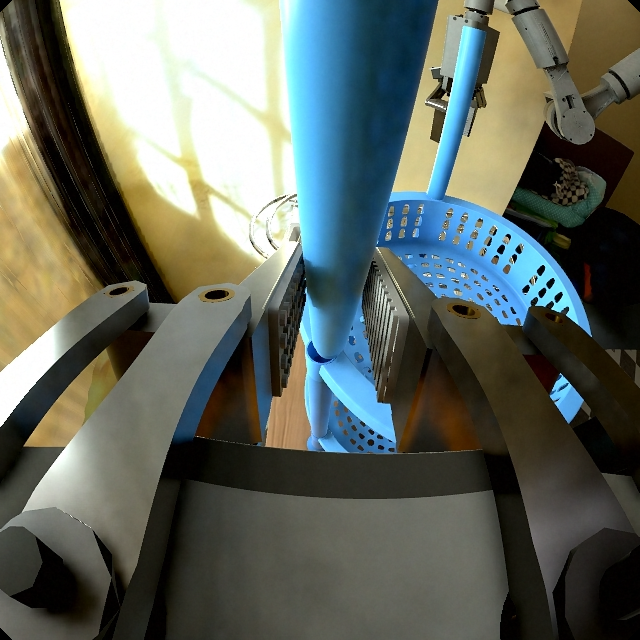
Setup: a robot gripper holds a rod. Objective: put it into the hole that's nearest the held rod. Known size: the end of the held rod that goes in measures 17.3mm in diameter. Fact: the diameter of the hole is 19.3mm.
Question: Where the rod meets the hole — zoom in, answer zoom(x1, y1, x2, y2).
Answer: zoom(260, 270, 380, 390)
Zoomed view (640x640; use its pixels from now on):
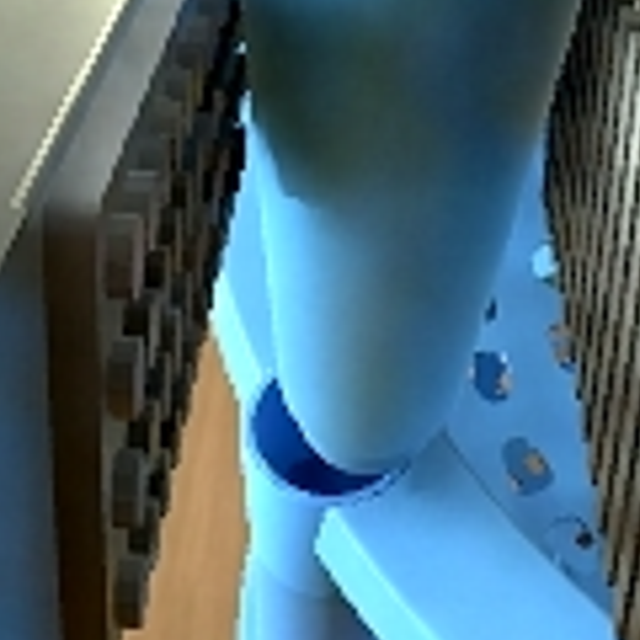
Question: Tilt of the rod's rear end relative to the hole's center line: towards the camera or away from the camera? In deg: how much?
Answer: Towards, 15°
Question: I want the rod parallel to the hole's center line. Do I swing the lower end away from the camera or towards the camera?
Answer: Towards
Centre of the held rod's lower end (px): [367, 408]
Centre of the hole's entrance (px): [330, 425]
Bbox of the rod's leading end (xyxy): [298, 342, 436, 475]
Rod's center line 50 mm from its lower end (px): [380, 277]
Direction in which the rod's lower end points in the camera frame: [0.00, 0.33, 0.94]
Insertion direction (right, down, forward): [-0.01, 0.56, 0.83]
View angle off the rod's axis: 15°
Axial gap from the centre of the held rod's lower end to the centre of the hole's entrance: 4.4 mm
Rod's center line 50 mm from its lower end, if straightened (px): [385, 159]
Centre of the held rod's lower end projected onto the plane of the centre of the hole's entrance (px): [366, 425]
